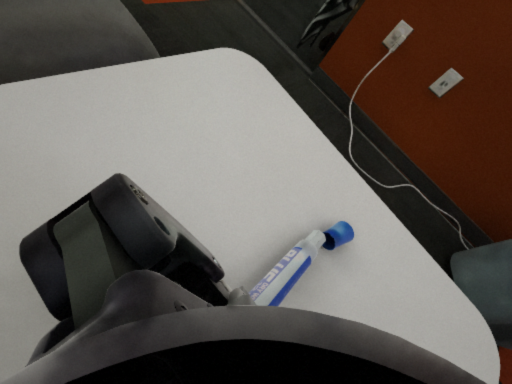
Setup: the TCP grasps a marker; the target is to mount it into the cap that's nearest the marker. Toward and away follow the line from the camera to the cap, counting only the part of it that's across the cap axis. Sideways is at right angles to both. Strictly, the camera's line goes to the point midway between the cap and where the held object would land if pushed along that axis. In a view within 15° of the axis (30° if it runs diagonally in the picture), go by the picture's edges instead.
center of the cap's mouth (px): (327, 241)
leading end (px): (318, 237)
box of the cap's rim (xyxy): [320, 232, 334, 249]
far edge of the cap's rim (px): (321, 244)
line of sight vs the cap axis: 45.6°
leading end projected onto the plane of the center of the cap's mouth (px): (324, 233)

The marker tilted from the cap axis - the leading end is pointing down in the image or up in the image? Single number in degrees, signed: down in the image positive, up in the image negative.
-12.4

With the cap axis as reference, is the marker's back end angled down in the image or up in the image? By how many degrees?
down, 12.4°

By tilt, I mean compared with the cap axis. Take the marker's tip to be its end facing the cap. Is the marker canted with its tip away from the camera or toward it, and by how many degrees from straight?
Tip away from the camera, 9.3°

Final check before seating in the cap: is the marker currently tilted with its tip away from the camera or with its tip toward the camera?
It is tilted with its tip 9.3° away from the camera.

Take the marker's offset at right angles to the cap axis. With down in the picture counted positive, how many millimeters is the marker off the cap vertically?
-6.2 mm
